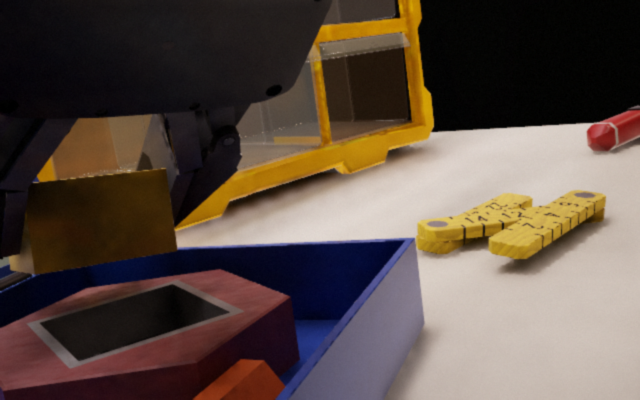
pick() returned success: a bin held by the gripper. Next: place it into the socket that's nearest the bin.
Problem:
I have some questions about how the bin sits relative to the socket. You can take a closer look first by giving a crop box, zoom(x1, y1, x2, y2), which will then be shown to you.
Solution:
zoom(0, 50, 350, 400)
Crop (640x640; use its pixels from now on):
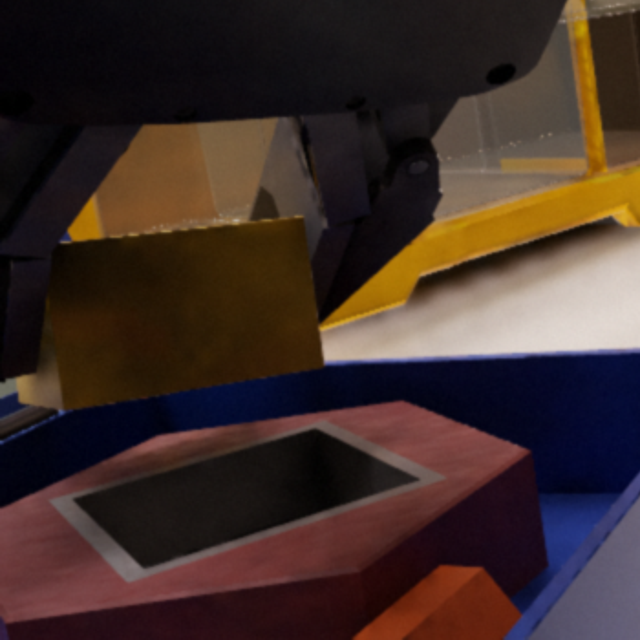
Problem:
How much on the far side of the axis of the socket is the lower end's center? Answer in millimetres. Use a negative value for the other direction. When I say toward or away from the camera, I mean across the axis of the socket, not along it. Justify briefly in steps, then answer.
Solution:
Lower end at [167, 386], socket at [240, 489]
Gap along the axis ≈ 16.4 mm
Pushed straight in, it lands at [183, 468]
Its miss has a component of 32.9 px away from the camera
Scale that way ≈ 1.56 px/mm
Offset = 32.9 / 1.56 = 21.1 mm
=> 21.1
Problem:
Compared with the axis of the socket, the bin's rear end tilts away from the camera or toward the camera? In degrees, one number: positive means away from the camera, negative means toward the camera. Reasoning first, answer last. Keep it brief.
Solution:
If it were straight, the bin would be seen about 77° from end-on
It's seen about 87° from end-on
Its rear end leans 87 - 77 = 10° away from the camera, so its lower end points toward the camera
=> 10
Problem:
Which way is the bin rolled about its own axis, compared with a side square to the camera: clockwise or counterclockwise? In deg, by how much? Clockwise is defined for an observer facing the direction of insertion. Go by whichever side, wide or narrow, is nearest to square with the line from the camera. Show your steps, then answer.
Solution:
Across its lower end, its midline runs from [39, 407] to [284, 366]
Square to the camera, that would run from [38, 405] to [290, 367]
So it's rolled about 14° counterclockwise
=> counterclockwise, 14 degrees
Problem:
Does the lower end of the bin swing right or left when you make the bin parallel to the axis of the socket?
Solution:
right
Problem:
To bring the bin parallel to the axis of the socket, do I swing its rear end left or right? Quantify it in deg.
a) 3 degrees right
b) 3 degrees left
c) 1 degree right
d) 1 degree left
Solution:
b
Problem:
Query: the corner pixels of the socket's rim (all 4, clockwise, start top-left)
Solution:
[71, 498], [315, 428], [421, 479], [143, 569]
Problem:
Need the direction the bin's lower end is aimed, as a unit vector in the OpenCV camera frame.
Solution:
[0.13, 0.99, 0.02]
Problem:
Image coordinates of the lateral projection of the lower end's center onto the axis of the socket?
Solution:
[224, 401]
